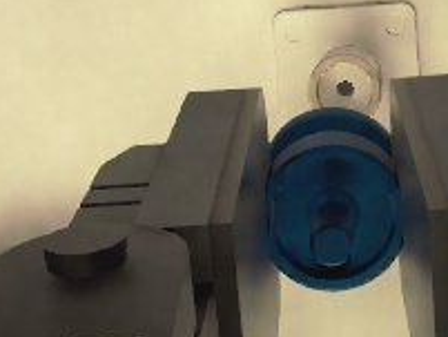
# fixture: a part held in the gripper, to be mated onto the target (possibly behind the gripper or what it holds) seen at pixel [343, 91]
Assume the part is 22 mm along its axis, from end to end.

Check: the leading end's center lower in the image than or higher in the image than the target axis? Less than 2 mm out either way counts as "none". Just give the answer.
lower

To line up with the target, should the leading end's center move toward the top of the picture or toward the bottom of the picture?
up

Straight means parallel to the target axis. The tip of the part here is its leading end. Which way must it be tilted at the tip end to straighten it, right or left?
right

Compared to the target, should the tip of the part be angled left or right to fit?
Right.

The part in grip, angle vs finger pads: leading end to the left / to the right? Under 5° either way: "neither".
neither

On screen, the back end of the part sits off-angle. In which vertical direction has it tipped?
Down

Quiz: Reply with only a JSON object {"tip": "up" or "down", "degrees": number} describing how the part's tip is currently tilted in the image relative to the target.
{"tip": "up", "degrees": 7}

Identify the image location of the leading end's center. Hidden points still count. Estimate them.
(333, 173)

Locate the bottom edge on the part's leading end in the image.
(333, 241)

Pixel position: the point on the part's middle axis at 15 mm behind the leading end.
(334, 219)

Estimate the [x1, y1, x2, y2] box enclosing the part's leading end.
[262, 105, 404, 240]

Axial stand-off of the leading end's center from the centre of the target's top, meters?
Hard to tell when looking along the axis: about 0.0070 to 0.0220 m. A look from the side would settle it.

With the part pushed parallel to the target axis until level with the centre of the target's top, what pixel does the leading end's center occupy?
(340, 155)

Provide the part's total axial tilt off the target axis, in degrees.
8
